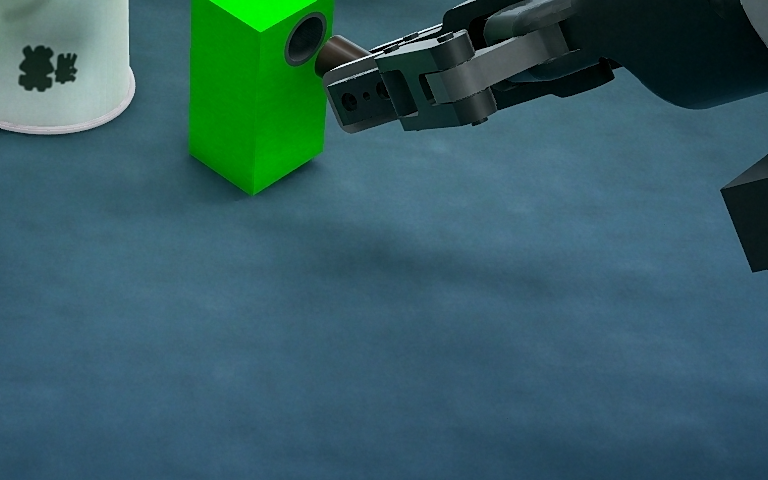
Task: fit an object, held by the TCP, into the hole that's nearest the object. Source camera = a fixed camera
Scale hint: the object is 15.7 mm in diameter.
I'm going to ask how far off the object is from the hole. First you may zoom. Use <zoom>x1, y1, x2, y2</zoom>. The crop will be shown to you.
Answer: <zoom>260, 0, 370, 110</zoom>
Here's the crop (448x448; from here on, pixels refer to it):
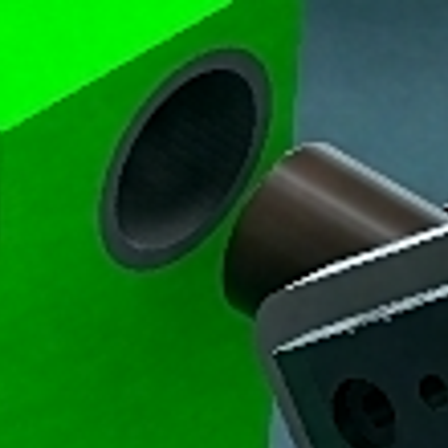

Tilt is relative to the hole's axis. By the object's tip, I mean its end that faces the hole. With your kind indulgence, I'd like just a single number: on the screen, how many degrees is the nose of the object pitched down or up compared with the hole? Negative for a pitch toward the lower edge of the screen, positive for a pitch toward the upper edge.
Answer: -2.4°

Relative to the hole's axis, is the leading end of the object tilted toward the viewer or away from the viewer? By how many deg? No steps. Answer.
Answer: toward, 3.8 degrees
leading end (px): (280, 227)
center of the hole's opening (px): (186, 159)
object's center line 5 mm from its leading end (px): (327, 253)
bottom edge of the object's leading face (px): (233, 310)
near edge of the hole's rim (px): (139, 130)
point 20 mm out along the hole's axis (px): (362, 269)

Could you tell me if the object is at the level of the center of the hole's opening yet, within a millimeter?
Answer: no
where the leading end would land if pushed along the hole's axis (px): (186, 168)
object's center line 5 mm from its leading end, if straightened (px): (324, 254)
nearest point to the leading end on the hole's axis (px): (280, 218)
